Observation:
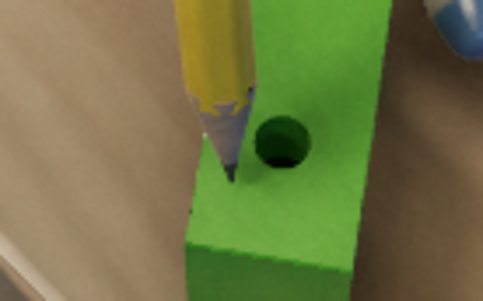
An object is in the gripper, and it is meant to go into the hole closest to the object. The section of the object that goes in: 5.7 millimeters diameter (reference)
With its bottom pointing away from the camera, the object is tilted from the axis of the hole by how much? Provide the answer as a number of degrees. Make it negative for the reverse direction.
-17
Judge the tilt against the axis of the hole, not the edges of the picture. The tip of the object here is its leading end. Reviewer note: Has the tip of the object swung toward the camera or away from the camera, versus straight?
The tip has swung 17° toward the camera.
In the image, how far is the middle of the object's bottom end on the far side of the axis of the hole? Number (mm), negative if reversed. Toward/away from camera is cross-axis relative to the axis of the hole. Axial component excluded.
-5
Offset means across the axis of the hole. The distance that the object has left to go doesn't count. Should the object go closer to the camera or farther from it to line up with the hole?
Farther
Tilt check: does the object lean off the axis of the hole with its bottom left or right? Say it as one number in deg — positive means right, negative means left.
+4
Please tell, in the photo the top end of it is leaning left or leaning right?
left
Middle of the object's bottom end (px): (231,181)
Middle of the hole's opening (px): (282,142)
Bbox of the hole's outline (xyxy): [253, 116, 310, 169]
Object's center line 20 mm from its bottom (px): (218,61)
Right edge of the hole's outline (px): (311,143)
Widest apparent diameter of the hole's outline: 57 px
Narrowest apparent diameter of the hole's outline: 53 px
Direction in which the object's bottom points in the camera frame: [0.11, 0.66, 0.74]
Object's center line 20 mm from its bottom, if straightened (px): (231,111)
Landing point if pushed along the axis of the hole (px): (231,183)
